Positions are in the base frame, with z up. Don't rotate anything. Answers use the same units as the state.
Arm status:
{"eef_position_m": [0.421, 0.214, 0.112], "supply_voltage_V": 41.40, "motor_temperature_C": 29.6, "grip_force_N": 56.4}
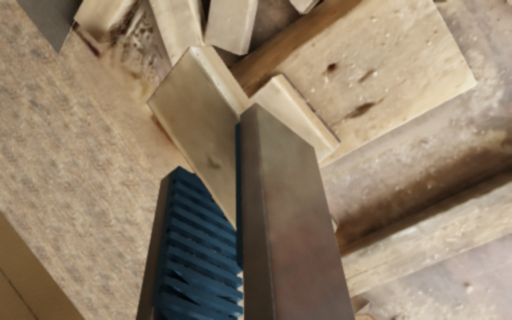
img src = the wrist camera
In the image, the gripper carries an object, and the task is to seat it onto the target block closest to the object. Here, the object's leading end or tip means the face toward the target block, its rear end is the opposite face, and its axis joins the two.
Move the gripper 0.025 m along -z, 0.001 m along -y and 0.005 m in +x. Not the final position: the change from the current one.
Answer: [0.005, -0.001, -0.025]
